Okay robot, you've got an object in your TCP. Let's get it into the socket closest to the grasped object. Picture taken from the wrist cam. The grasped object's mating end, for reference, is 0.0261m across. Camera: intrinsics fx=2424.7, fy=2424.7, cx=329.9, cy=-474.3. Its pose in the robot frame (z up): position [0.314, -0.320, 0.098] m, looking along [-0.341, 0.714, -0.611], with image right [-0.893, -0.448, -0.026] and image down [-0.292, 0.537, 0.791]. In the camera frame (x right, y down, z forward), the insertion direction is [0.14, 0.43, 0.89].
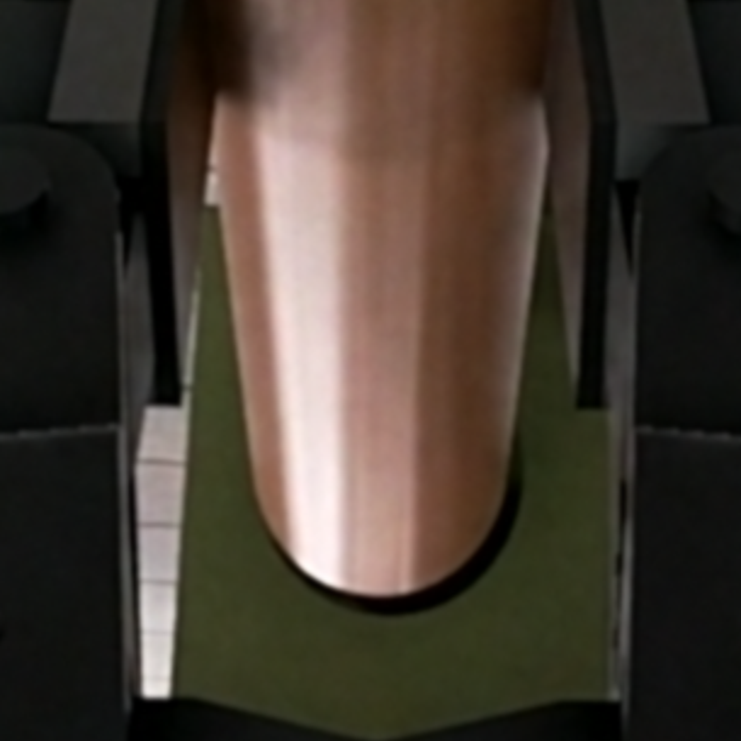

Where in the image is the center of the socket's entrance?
(388, 468)

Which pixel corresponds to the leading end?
(379, 465)

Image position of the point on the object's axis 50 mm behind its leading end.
(381, 278)

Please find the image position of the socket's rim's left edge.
(254, 470)

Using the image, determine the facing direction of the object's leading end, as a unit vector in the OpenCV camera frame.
[0.01, 0.63, 0.78]

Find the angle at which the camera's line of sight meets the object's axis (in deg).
17.7°

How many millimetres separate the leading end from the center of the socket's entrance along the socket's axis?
Can't tell exactly when looking along the axis: about 8 to 37 mm. A side view would help.

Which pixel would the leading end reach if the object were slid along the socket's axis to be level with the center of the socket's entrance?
(399, 478)

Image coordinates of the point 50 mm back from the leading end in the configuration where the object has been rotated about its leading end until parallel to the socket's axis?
(306, 416)

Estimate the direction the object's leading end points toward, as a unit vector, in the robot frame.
[-0.46, 0.89, 0.02]

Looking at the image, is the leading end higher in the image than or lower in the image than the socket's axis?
lower

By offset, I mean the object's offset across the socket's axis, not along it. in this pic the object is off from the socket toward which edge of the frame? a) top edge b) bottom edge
b

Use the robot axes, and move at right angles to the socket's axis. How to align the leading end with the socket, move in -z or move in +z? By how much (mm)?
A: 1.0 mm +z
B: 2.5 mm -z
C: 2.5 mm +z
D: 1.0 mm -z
D

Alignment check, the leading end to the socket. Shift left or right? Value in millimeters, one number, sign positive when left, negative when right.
1.2

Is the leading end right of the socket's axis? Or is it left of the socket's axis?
right

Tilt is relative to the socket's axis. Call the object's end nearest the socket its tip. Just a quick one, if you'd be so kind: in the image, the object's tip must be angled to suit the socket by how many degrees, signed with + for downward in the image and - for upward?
-13.3°

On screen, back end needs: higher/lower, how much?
Lower, 13.3°

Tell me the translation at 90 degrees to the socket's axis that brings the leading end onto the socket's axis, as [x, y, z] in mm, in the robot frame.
[1.1, 0.5, -1.0]
